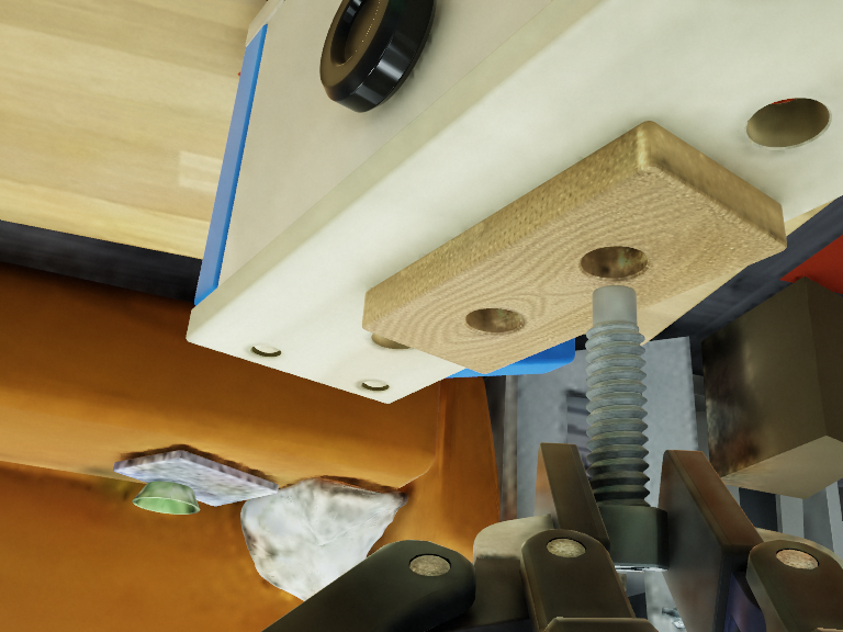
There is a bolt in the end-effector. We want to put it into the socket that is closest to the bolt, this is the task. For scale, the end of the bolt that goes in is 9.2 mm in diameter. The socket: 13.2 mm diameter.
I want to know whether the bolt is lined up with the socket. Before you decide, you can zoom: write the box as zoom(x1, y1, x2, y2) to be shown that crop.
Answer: zoom(480, 150, 800, 470)
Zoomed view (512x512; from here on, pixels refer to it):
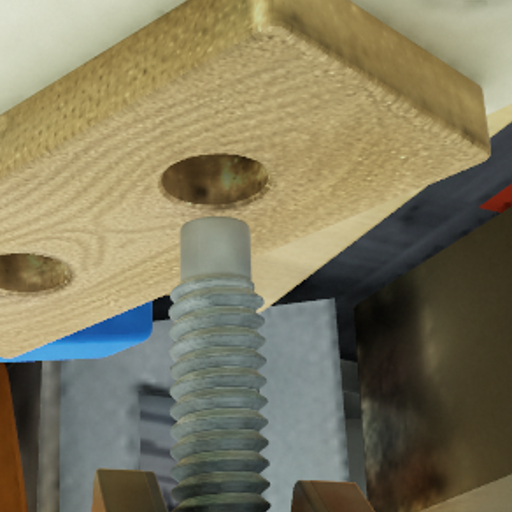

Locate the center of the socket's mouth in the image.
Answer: x=214, y=182

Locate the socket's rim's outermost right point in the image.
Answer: x=269, y=180

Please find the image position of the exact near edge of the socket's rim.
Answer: x=214, y=155

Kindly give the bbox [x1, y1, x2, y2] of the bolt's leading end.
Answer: [179, 213, 250, 237]

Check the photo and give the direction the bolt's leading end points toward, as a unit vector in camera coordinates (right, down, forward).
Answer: [0.05, -0.95, 0.31]

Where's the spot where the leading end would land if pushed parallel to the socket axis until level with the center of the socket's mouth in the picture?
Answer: x=212, y=175

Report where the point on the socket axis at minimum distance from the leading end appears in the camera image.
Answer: x=216, y=232

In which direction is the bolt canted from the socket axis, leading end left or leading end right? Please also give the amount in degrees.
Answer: 1° right

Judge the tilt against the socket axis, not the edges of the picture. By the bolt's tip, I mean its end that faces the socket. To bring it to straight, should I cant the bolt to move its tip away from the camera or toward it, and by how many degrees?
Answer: Tip away from the camera, 8°

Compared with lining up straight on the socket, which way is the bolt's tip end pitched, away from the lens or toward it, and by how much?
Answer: Toward the lens, 8°

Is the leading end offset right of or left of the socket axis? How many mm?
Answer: 0 mm

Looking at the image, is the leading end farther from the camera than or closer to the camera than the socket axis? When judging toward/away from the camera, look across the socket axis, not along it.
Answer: Closer

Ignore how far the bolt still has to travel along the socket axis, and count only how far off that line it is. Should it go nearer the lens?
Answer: No

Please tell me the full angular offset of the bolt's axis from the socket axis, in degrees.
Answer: 8
